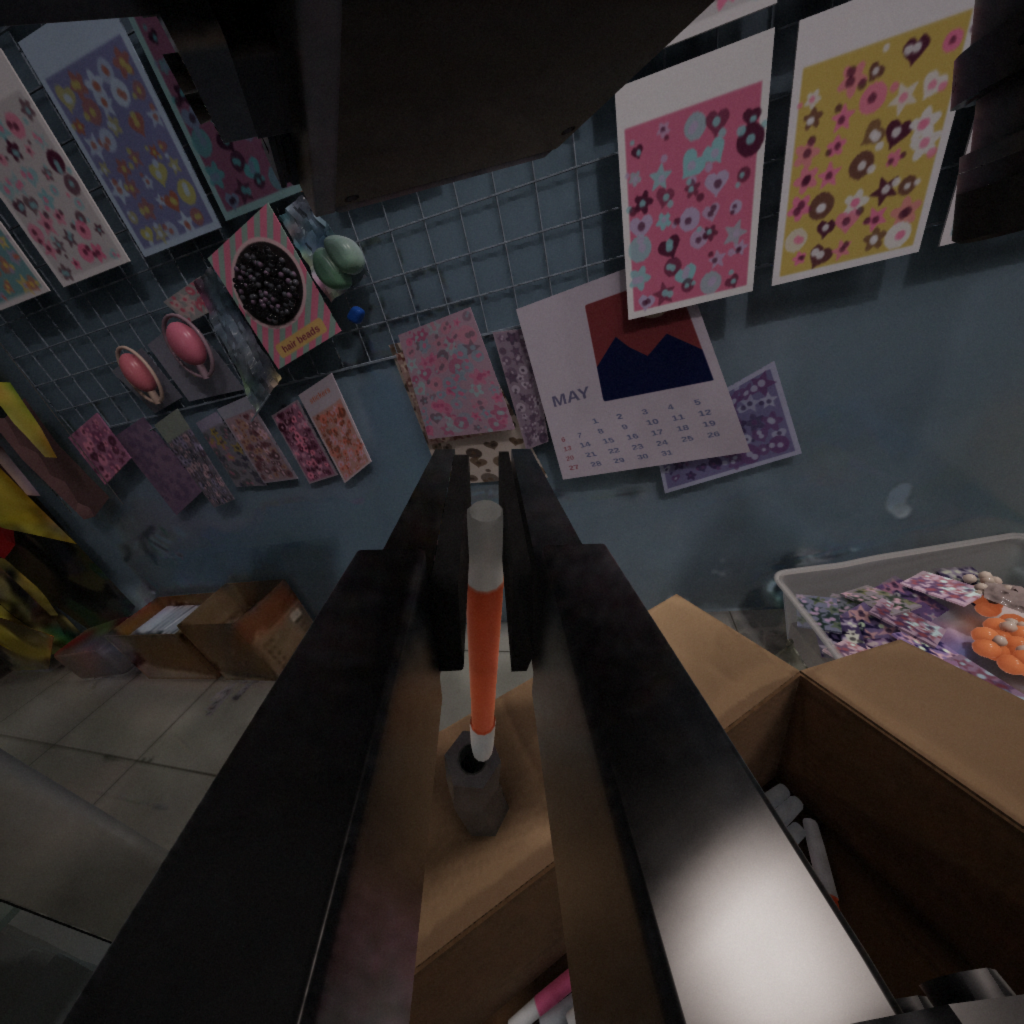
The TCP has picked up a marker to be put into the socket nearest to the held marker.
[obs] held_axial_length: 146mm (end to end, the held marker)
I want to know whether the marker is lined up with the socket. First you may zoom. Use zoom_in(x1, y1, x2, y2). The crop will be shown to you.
zoom_in(430, 700, 550, 820)
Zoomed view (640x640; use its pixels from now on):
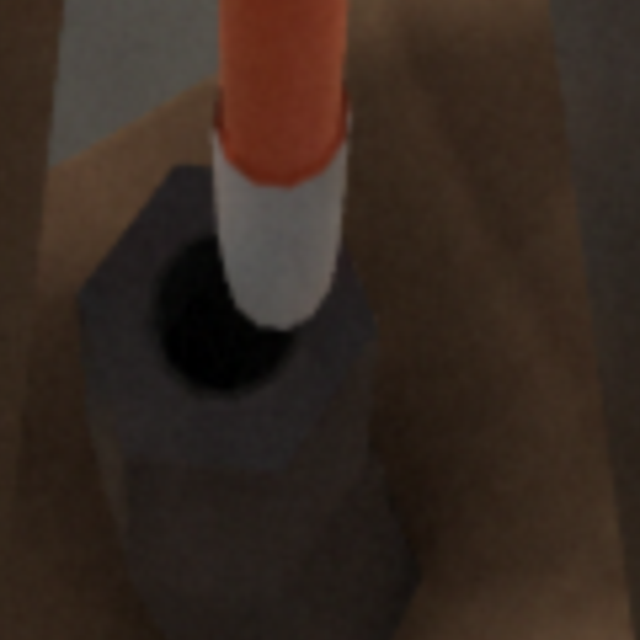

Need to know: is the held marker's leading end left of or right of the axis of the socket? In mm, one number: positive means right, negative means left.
+4

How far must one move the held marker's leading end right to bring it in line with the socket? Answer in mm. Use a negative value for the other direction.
-4

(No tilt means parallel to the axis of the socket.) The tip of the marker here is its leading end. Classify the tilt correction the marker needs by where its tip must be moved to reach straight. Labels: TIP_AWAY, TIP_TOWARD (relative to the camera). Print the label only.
TIP_TOWARD

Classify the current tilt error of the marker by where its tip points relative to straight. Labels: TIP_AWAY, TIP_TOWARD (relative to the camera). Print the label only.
TIP_AWAY

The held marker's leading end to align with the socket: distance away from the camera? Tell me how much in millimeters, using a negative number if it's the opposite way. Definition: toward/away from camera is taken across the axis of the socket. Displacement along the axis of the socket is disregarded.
+5

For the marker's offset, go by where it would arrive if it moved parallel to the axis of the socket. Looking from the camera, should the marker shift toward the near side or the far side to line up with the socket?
Far side

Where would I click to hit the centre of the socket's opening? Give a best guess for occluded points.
(227, 308)

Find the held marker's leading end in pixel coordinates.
(279, 272)

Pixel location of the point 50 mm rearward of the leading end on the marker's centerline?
(282, 59)

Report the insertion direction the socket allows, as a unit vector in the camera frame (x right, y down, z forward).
[-0.06, 0.83, 0.56]

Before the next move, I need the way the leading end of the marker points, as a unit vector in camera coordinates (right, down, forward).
[-0.06, 0.73, 0.68]

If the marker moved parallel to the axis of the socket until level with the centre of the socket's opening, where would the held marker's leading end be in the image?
(276, 365)
